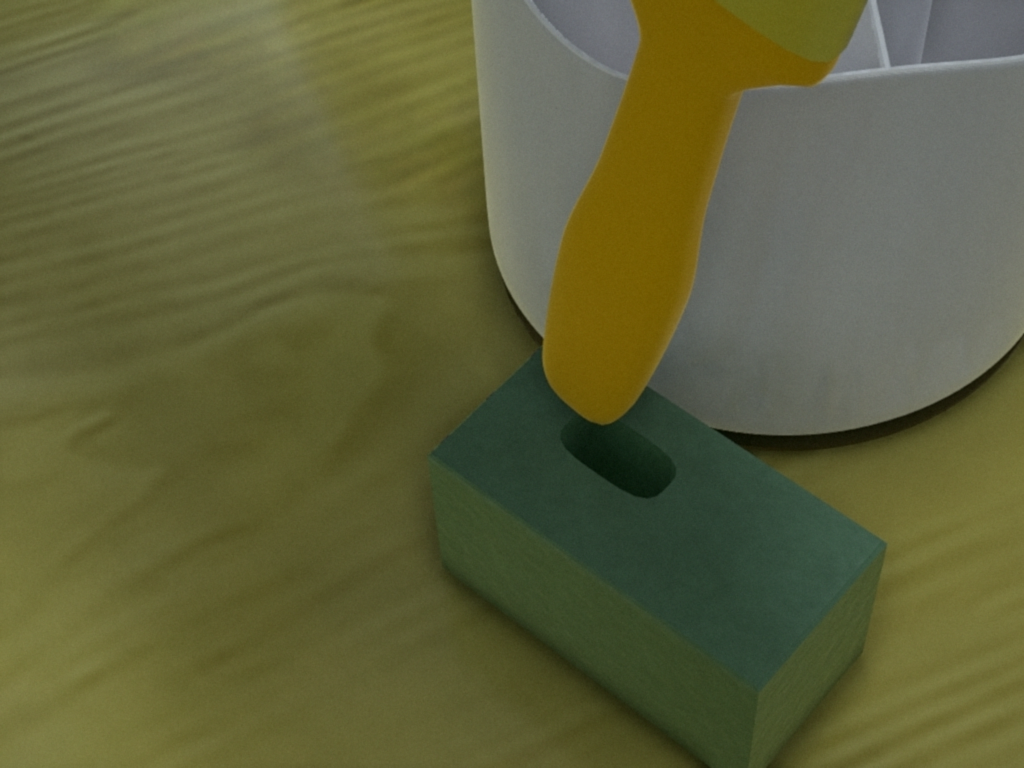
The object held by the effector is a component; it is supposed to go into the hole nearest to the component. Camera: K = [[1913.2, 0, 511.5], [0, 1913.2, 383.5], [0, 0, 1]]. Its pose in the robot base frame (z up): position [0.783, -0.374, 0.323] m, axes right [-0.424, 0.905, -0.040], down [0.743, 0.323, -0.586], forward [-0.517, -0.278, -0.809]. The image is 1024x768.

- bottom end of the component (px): [581, 401]
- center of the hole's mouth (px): [617, 453]
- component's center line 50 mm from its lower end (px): [630, 250]
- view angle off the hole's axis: 34 degrees
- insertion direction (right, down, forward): [0.04, 0.59, 0.81]
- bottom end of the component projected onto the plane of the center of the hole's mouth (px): [581, 424]
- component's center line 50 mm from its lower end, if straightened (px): [577, 215]
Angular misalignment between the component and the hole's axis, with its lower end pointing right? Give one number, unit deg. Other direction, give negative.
-9
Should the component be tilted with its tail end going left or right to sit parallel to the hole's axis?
left
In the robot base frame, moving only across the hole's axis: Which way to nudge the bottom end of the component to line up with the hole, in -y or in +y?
+y
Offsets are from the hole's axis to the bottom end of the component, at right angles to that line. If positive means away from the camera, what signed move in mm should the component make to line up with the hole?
-6.2 mm
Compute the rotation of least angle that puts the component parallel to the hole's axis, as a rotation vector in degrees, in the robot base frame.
[12, -3, 0]
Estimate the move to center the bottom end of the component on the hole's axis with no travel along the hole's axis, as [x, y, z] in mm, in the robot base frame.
[3.1, 8.4, 0.0]
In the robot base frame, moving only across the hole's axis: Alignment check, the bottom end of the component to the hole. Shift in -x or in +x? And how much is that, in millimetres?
+x, 3.1 mm
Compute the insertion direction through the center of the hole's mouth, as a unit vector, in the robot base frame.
[0.00, 0.00, -1.00]
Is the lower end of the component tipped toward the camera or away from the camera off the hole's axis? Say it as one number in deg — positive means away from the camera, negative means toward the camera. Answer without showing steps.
7
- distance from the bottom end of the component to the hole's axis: 9.0 mm
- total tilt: 12 degrees
